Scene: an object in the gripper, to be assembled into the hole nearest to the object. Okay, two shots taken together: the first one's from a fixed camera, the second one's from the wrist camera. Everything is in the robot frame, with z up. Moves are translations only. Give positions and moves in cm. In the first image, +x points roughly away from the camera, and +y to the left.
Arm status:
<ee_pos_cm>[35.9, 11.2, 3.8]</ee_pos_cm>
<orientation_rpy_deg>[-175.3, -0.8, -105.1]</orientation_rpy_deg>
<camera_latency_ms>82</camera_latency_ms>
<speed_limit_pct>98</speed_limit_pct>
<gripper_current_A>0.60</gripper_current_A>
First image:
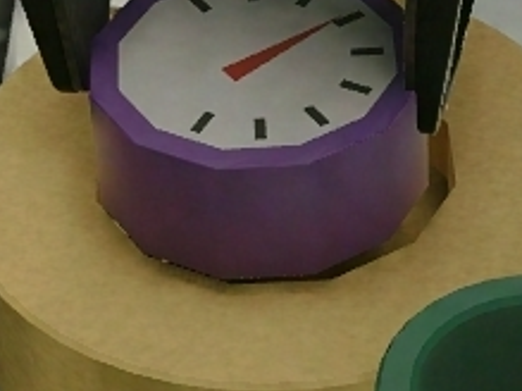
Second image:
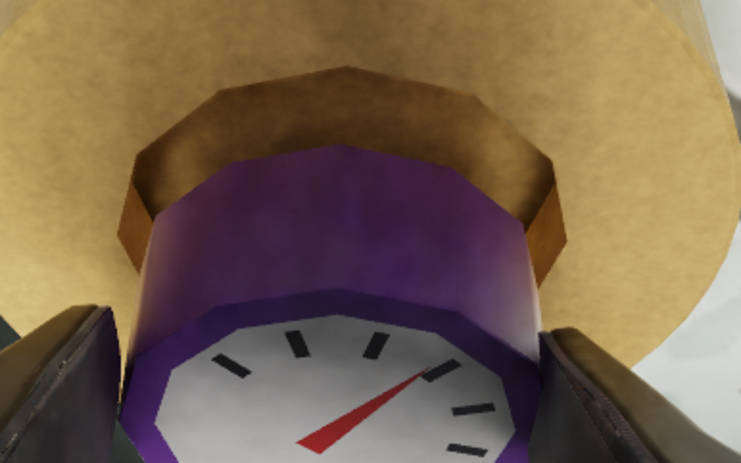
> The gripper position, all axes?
[35.9, 11.2, 3.8]

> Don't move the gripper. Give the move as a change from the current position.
[0.0, 0.0, 0.0]
